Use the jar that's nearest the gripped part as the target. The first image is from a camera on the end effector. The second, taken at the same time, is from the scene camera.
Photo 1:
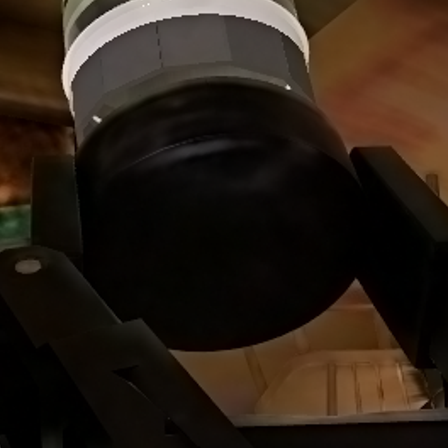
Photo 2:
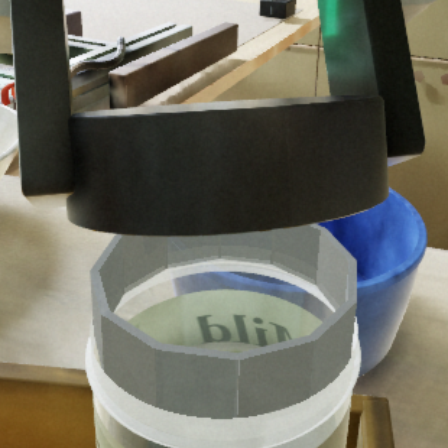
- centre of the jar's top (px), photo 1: (194, 136)
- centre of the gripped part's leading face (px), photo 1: (205, 193)
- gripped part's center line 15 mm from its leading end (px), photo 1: (219, 251)
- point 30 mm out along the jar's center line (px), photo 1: (216, 280)
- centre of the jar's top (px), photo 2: (227, 265)
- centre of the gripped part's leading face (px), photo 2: (231, 199)
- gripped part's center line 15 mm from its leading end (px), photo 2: (225, 108)
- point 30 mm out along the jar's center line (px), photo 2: (231, 100)
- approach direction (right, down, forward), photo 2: [-0.05, 0.94, 0.34]
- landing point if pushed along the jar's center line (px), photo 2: (229, 264)
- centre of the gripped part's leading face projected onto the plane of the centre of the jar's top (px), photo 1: (196, 136)
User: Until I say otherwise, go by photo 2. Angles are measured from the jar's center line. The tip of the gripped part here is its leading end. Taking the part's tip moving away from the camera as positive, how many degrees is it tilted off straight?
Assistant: -17.7°
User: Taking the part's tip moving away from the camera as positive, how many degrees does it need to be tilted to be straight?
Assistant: 17.7°
